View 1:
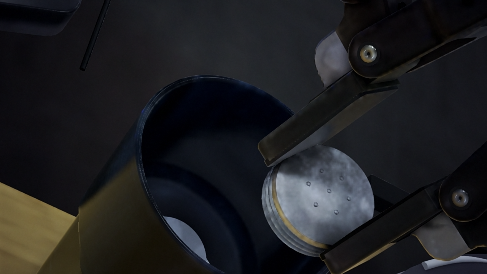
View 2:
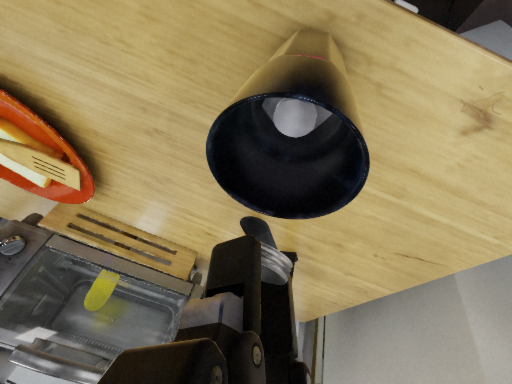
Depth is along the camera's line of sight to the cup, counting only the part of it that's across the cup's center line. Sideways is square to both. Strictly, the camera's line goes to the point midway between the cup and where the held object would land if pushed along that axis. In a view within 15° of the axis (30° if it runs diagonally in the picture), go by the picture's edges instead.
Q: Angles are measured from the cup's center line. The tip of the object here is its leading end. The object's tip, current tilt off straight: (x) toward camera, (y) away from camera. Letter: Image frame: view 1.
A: y
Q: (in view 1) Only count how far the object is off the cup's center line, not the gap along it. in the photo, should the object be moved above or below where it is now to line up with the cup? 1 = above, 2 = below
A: 1
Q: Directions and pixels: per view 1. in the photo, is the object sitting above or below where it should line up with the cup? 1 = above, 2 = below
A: 2
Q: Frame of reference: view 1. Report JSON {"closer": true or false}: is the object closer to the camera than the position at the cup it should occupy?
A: {"closer": true}
